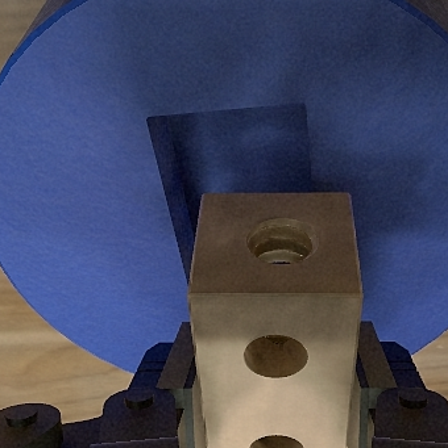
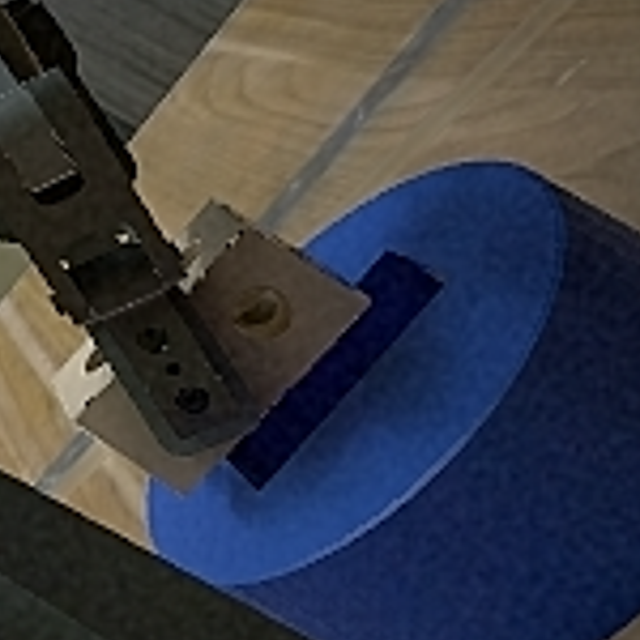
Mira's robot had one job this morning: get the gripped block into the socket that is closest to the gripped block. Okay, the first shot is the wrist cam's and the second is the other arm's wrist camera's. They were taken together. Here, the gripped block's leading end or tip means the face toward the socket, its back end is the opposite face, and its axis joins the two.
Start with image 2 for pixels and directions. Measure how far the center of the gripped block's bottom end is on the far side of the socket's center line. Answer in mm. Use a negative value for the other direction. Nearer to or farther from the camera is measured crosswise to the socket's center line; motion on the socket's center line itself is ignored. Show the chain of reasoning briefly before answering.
Image 2: leading end at [257, 381], socket at [324, 367]
Image 1: leading end at [277, 301], socket at [245, 234]
Let g be the gap along the axis, d the offset away from image 2's camera, and s the offset downward in image 2
s ≈ 11.0 mm
In image 2 it looks 8.2 mm out along the axis: 0.91 g + 0.4 d - 0.01 s = 8.2
In image 1 it looks 8.2 mm across the axis (right is positive): -0.98 d + 0.2 s = 8.2
Solving: g = 11.8 mm, d = -6.1 mm
=> -6.1
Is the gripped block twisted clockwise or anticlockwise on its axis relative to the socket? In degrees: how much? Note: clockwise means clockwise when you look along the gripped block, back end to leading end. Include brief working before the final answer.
Across its leading end, its midline runs from [170, 473] to [350, 283]
Matched to the socket, that would run from [173, 477] to [345, 280]
So it's rolled about 5° clockwise
=> Clockwise, 5°
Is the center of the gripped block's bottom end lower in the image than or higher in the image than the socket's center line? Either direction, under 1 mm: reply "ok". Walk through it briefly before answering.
Leading end at [257, 381], socket at [324, 367]
Gap along the axis ≈ 11.7 mm
Pushed straight in, it lands at [304, 410]
Its miss has a component of 47.5 px toward the bottom of the picture
Scale that way ≈ 4.33 px/mm
Offset = 47.5 / 4.33 = 11.0 mm
=> Lower
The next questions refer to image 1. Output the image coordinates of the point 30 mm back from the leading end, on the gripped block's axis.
[276, 407]
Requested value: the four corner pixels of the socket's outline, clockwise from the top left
[145, 117], [305, 102], [322, 325], [199, 332]
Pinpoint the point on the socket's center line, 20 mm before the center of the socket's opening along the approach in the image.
[241, 293]
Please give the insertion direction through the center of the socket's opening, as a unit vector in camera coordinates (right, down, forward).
[0.02, -0.68, 0.73]
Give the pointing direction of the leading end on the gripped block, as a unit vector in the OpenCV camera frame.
[0.02, -0.68, 0.74]
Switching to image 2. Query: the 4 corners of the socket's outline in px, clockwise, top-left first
[386, 249], [452, 275], [259, 492], [213, 446]
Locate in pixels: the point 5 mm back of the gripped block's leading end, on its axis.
[237, 368]
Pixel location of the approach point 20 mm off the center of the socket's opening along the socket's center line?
[245, 319]
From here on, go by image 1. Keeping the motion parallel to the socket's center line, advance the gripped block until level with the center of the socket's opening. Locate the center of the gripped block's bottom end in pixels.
[277, 267]
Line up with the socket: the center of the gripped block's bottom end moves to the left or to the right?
Left
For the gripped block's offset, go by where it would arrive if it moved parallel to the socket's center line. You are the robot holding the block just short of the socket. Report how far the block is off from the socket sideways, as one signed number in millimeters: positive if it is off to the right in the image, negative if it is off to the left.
+7.8 mm
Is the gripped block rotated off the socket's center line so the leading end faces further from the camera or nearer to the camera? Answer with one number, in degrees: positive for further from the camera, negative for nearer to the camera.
0
